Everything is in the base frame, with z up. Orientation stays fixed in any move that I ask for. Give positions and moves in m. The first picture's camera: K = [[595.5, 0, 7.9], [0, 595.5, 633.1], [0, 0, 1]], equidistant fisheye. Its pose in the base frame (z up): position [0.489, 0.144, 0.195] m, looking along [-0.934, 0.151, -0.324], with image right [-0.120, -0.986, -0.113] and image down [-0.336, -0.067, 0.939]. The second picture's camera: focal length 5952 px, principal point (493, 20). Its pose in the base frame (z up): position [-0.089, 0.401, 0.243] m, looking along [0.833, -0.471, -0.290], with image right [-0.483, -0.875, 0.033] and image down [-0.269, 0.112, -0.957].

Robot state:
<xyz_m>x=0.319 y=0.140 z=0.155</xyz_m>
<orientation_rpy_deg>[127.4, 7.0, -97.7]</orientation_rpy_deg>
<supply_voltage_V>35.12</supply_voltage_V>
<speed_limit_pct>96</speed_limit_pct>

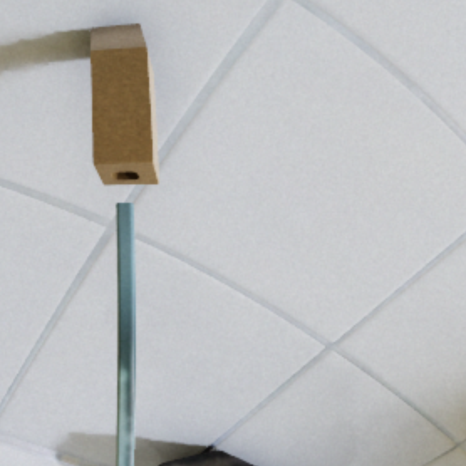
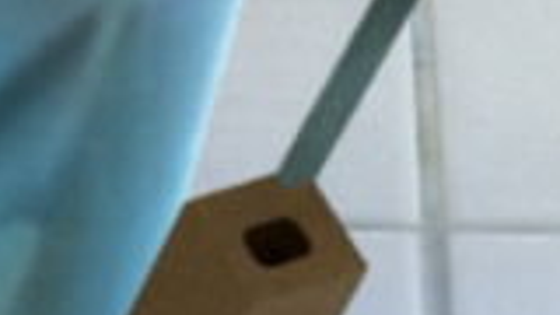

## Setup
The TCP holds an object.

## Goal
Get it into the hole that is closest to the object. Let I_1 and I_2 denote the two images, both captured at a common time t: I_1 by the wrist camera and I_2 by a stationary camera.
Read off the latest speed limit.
96%
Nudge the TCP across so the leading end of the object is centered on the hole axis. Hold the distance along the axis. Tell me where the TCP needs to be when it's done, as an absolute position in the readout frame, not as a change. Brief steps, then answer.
Now at x=0.319 y=0.140 z=0.155
Move by x=-0.002 y=0.000 z=-0.001
x: 0.319 - 0.002 = 0.317
y: 0.140 + 0.000 = 0.140
z: 0.155 - 0.001 = 0.154
So: x=0.317 y=0.140 z=0.154
